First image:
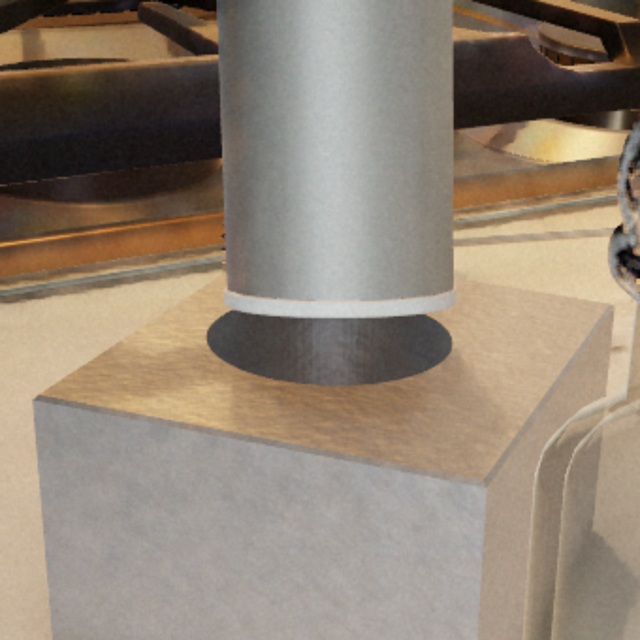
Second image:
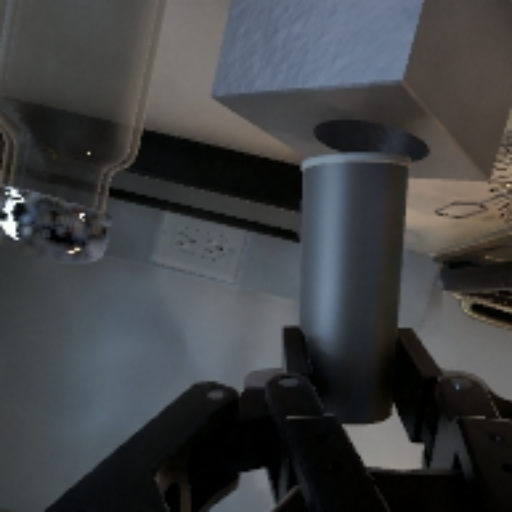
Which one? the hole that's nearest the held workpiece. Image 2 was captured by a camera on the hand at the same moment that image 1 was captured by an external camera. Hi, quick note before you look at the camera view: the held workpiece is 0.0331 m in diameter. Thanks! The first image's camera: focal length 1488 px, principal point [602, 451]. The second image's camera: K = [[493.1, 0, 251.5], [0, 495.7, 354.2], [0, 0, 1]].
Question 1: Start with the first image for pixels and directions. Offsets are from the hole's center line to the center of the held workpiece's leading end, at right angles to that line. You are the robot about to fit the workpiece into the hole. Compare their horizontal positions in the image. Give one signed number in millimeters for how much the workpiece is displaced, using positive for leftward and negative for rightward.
-1 mm

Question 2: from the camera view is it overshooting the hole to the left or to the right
to the right

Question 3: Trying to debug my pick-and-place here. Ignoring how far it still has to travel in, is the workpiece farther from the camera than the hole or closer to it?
Closer

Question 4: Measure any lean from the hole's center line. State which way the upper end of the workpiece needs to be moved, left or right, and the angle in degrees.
Right, 2 degrees

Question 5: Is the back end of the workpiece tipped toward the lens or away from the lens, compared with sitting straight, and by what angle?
Away from the lens, 14°

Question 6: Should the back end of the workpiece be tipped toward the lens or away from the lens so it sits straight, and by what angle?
Toward the lens, 14°

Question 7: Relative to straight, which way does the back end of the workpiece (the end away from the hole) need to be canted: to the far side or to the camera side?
Camera side
